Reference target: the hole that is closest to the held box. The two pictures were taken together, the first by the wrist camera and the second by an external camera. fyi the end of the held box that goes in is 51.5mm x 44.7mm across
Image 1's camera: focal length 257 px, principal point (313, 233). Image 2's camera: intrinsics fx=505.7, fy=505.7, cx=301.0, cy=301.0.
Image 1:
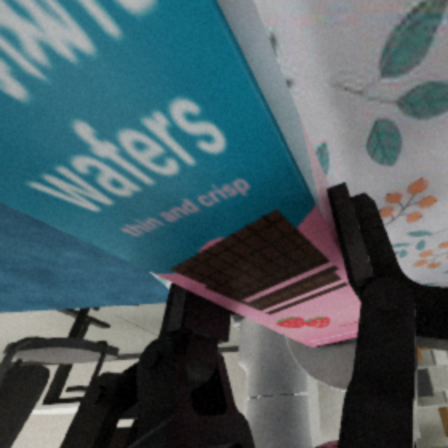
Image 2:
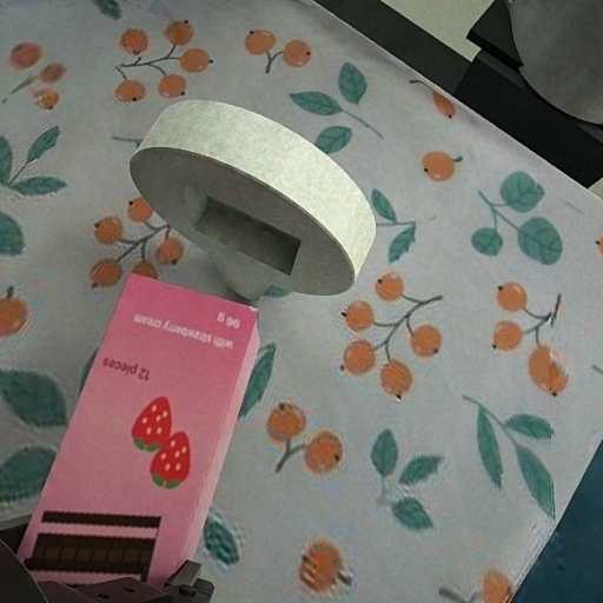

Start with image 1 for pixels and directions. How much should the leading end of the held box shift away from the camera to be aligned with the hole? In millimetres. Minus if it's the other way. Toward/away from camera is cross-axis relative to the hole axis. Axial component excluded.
5
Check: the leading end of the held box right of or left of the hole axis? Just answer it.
Left
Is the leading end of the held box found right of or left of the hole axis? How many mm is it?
Left, 2 mm
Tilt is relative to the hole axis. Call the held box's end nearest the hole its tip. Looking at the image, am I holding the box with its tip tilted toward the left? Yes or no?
No
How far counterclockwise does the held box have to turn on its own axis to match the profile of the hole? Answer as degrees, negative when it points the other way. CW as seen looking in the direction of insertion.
-4.6
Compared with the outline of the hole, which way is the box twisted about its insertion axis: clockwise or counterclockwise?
It's twisted counterclockwise.
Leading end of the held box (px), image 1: (341, 306)
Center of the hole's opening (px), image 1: (346, 314)
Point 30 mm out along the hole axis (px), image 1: (343, 302)
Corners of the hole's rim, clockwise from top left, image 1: (313, 291), (373, 283), (385, 340), (316, 347)
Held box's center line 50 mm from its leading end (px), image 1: (318, 280)
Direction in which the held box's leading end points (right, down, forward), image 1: [0.34, 0.51, 0.79]
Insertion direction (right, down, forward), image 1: [0.19, 0.54, 0.82]
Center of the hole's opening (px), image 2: (241, 233)
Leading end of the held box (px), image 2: (202, 304)
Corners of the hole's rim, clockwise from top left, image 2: (181, 182), (301, 240), (290, 276), (192, 228)
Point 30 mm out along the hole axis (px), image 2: (209, 291)
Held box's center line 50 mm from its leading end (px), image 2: (159, 423)
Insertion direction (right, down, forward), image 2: [0.42, -0.86, 0.29]
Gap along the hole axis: 38 mm
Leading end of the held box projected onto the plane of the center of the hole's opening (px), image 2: (243, 230)
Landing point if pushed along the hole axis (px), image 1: (346, 320)
